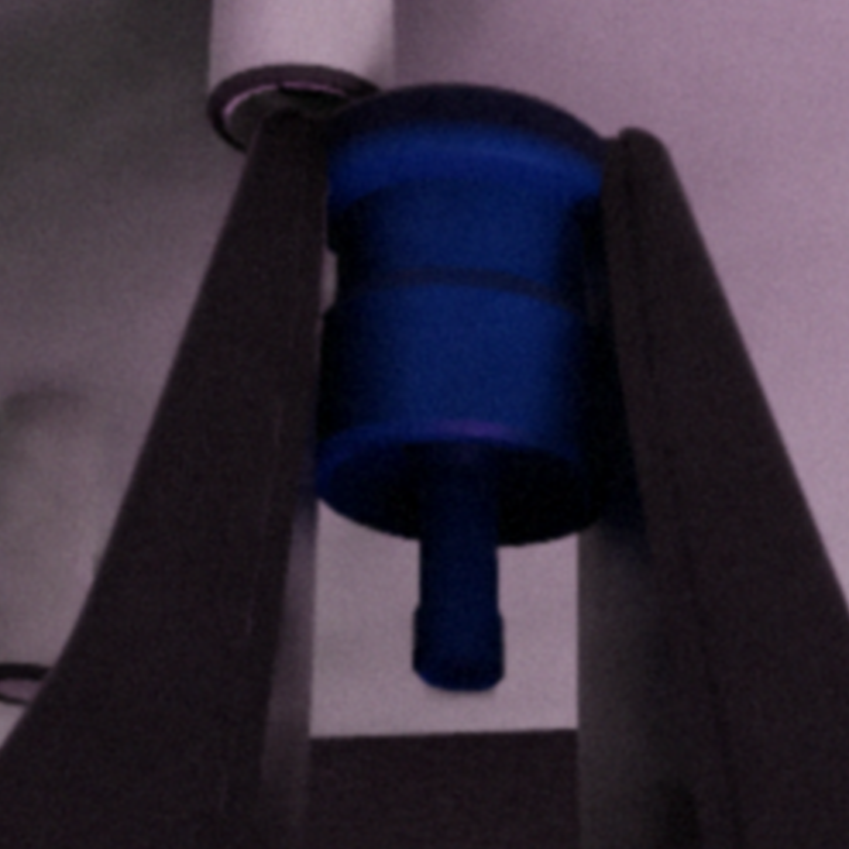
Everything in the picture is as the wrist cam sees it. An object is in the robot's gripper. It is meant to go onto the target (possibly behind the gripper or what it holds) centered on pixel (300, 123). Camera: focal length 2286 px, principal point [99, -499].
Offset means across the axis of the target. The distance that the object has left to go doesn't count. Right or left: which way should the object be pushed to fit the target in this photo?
It should be pushed to the left.

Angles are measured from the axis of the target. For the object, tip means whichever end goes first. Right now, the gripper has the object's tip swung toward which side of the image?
Right

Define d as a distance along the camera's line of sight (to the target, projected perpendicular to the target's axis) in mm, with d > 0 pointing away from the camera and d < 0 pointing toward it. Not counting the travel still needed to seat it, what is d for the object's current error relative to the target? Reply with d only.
1.6

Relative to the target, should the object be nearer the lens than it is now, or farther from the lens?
Nearer

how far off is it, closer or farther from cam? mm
farther, 1.6 mm
